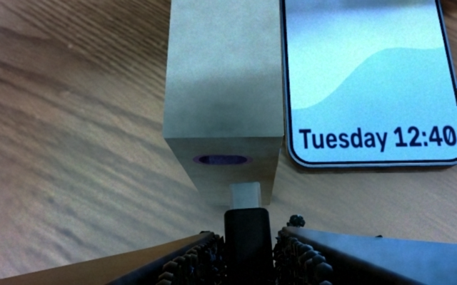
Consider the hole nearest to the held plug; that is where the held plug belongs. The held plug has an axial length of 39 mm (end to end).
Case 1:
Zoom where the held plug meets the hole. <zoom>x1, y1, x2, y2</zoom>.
<zoom>120, 65, 340, 285</zoom>
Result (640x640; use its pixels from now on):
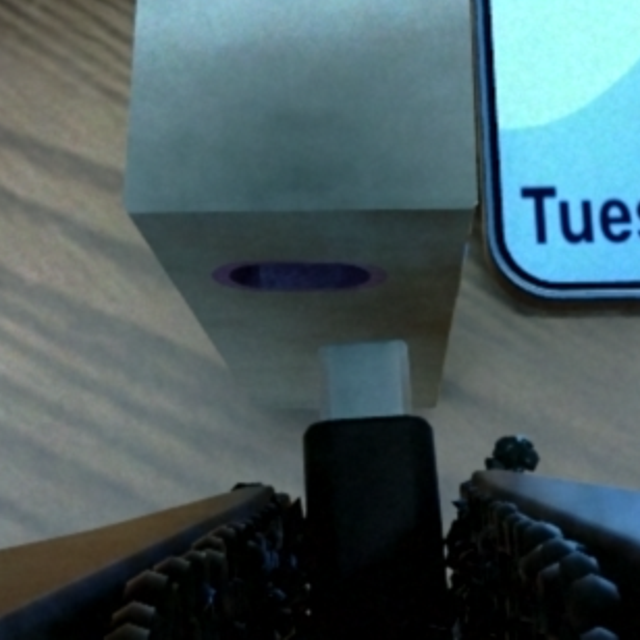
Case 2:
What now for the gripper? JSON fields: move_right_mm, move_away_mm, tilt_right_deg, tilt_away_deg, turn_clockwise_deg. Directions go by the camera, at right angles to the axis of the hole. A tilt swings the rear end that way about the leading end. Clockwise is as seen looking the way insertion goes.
{"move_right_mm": -5.7, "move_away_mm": -3.1, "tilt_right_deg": -3, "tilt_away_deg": 6, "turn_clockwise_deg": 0}
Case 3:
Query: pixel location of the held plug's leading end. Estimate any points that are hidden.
[361, 345]
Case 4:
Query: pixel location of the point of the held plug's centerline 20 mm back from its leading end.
[377, 567]
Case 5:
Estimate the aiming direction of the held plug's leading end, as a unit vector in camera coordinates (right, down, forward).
[-0.05, -0.91, 0.42]
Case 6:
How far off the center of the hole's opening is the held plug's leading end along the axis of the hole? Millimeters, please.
5.7 mm
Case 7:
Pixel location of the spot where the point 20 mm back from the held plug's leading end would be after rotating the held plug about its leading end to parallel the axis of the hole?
[362, 569]
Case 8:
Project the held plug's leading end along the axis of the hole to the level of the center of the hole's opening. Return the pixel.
[361, 286]
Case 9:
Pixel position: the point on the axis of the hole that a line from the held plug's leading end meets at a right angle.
[298, 336]
